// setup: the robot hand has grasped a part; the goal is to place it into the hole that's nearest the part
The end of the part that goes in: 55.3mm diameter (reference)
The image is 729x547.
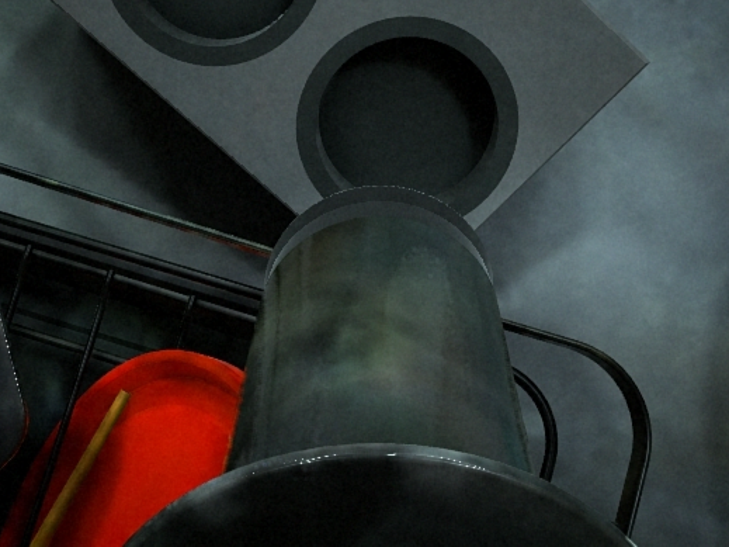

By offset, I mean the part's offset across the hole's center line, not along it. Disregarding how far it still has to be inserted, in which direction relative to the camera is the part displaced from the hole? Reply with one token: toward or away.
away

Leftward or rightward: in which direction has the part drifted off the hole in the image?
Leftward

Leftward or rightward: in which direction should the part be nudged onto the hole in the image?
Rightward

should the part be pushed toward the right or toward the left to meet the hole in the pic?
toward the right

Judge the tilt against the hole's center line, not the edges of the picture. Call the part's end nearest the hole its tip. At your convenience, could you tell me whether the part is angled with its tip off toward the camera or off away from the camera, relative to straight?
Toward

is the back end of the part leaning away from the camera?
yes

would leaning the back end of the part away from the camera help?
no
